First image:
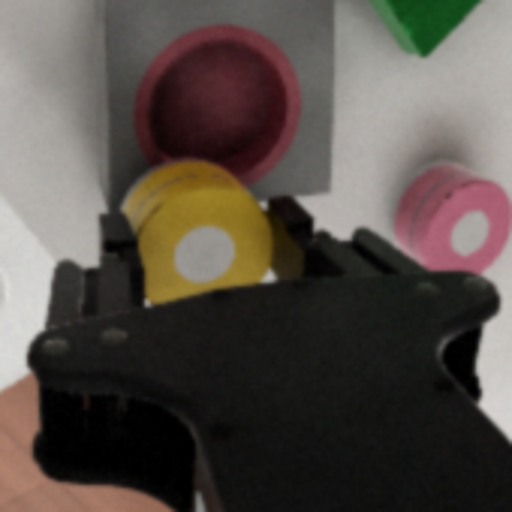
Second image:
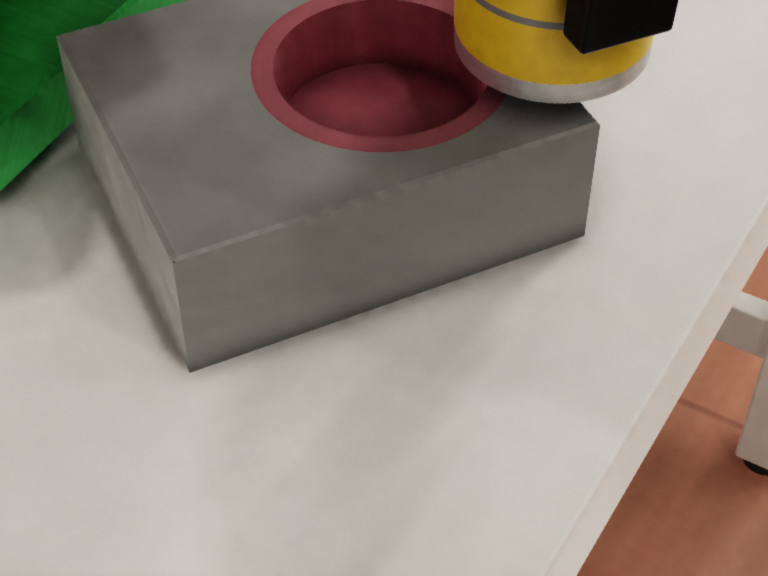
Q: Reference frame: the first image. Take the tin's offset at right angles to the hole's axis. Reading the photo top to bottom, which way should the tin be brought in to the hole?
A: Toward the top

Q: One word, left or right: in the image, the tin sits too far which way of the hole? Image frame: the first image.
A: left
